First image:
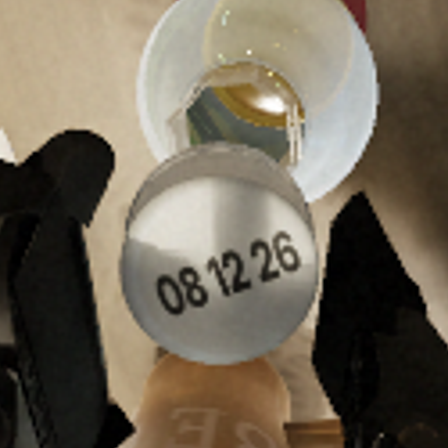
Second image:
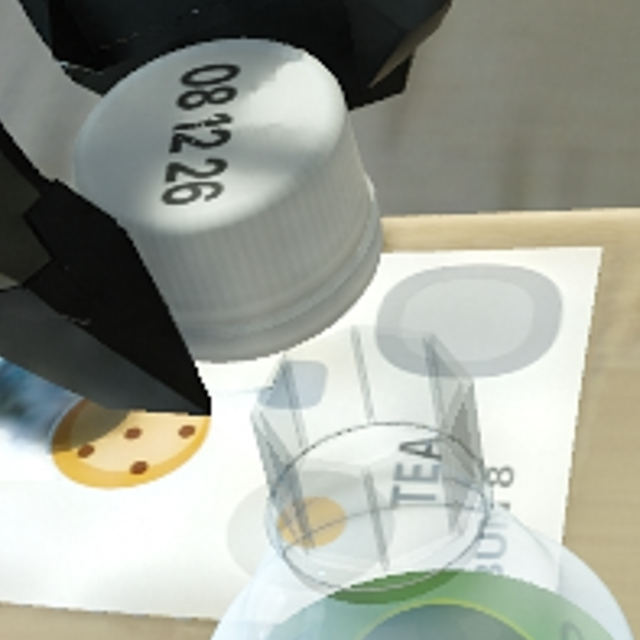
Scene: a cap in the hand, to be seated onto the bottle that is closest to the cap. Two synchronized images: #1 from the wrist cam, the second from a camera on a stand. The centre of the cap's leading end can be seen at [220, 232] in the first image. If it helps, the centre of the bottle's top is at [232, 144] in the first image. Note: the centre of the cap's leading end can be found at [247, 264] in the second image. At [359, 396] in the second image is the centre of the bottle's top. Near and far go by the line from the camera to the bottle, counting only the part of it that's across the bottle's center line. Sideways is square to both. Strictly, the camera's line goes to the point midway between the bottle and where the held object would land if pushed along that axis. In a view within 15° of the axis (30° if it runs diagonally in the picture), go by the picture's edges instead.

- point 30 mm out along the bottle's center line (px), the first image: [212, 185]
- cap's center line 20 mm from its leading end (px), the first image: [220, 274]
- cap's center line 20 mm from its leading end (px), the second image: [205, 132]
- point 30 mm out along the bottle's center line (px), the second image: [320, 191]
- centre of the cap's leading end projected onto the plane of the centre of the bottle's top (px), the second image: [274, 377]
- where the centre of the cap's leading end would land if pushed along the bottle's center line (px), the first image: [230, 203]

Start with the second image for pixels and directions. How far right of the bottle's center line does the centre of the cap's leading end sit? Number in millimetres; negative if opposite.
-9.5

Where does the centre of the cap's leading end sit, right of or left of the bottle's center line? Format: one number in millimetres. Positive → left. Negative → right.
9.5

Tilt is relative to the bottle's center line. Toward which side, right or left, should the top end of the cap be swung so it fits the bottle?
right

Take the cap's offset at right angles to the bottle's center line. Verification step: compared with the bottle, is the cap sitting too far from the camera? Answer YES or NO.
YES

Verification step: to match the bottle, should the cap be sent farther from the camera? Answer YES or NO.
NO

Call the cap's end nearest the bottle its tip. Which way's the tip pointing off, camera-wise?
Away from the camera.

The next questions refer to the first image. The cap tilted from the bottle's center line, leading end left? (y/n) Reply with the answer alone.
yes

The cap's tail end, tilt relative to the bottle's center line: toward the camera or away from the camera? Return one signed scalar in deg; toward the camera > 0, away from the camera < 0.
3.2

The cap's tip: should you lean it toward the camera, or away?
toward
